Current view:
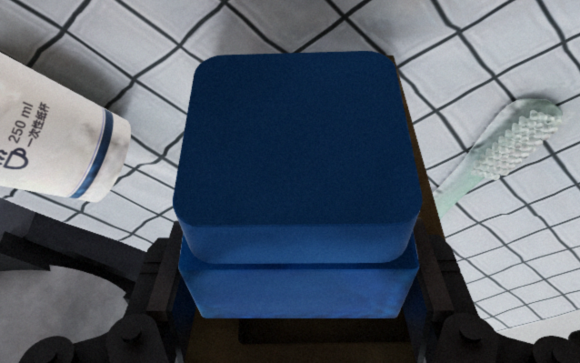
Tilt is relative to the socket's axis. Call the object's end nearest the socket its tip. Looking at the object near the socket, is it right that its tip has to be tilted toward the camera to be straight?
Yes

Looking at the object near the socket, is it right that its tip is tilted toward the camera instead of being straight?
No

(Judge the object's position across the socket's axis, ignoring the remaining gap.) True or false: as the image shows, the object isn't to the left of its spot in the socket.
False

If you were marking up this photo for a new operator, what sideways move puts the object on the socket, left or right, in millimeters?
Right, 12 mm

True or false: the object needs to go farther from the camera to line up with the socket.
True

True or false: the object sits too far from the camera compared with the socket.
False

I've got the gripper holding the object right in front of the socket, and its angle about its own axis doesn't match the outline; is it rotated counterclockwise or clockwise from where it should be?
It's rotated 2° clockwise from where it should be.

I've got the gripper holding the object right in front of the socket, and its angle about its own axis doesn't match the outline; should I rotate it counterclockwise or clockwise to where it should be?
Rotate it 2° counterclockwise.

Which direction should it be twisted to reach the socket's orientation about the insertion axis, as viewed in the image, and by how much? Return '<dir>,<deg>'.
counterclockwise,2
